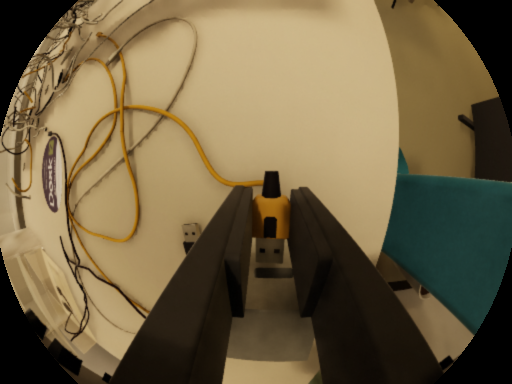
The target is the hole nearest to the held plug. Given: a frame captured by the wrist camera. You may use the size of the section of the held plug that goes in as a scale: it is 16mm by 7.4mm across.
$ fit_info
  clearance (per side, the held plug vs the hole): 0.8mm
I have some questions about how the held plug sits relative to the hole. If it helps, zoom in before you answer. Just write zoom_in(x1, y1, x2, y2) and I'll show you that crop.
zoom_in(200, 120, 370, 290)
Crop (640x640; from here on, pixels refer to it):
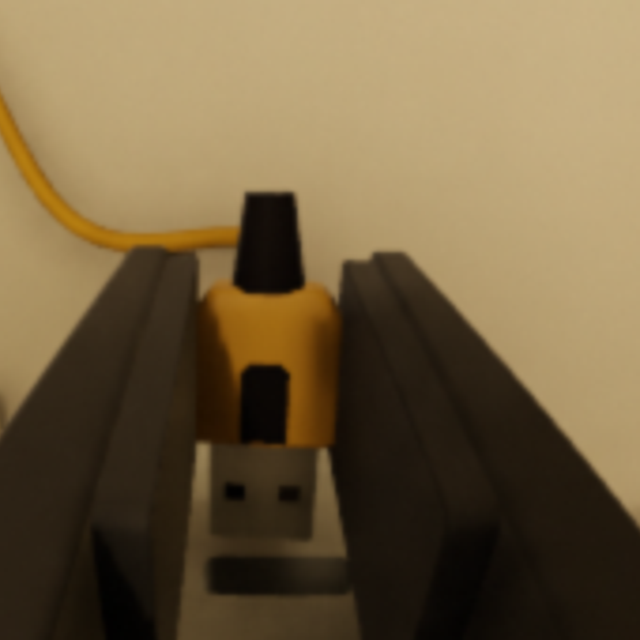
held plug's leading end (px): (261, 529)
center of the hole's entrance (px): (277, 575)
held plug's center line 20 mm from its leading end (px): (266, 370)
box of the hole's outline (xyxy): [197, 554, 356, 595]
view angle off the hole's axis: 58°
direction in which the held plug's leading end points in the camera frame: [0.00, 0.99, 0.17]
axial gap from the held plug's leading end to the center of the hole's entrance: 4.6 mm
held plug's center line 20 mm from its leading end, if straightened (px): (261, 367)
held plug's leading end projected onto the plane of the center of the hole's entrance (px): (261, 562)
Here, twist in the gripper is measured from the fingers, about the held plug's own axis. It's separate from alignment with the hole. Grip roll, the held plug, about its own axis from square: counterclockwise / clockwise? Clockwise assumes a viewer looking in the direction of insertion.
clockwise
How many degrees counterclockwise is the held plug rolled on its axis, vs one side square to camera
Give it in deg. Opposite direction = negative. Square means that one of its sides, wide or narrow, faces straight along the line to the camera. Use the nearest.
-3
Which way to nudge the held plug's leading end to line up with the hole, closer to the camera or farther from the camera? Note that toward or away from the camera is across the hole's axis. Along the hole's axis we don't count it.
closer
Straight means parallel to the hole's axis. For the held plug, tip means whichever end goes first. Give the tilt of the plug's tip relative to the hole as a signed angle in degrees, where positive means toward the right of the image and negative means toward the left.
-2°
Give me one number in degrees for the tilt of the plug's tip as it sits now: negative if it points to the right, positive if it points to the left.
+2°
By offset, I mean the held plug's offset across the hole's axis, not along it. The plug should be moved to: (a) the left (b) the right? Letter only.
b
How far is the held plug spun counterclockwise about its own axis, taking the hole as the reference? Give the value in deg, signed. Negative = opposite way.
-2
